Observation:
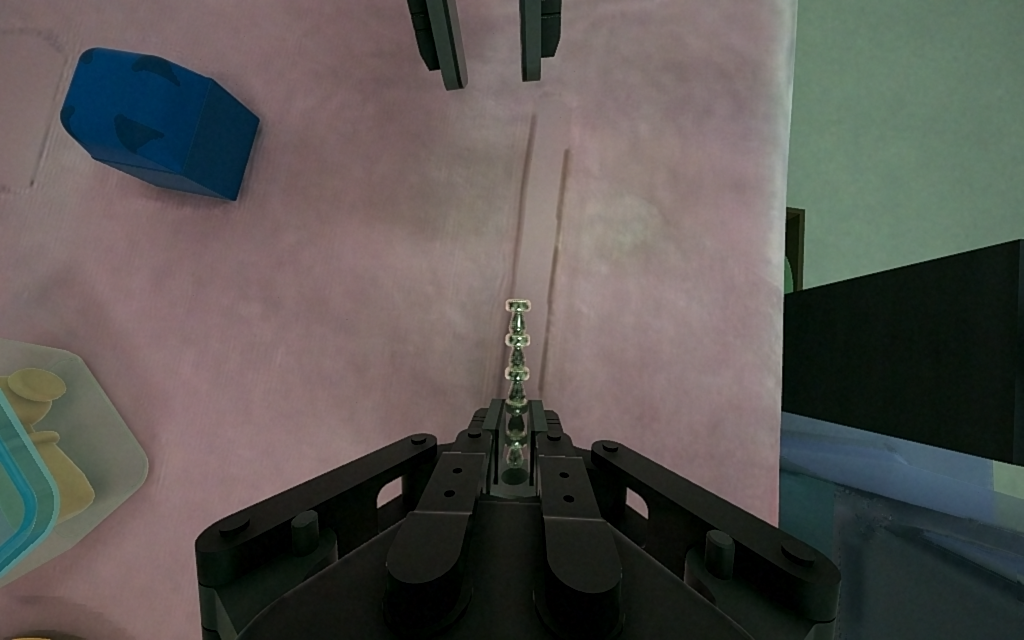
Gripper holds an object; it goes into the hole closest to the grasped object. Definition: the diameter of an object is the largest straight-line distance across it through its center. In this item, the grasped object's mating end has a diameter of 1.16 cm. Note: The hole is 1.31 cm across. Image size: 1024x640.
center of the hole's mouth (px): [514, 476]
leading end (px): [514, 465]
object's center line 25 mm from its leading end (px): [515, 416]
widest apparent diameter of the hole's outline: 27 px
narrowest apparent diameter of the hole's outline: 18 px
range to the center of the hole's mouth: 16.5 cm
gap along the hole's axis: 2.2 mm
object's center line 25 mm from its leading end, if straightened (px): [511, 417]
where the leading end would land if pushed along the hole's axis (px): [515, 469]
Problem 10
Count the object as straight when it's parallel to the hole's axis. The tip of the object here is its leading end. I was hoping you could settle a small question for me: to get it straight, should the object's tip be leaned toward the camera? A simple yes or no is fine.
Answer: No
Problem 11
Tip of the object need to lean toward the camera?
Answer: No
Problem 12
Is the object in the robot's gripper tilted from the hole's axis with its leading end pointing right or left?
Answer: left
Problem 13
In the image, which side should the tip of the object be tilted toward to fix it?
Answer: Right
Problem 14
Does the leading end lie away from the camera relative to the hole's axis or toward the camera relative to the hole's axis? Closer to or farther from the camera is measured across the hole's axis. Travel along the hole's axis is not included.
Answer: away
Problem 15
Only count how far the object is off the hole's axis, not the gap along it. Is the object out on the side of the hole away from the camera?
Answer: Yes
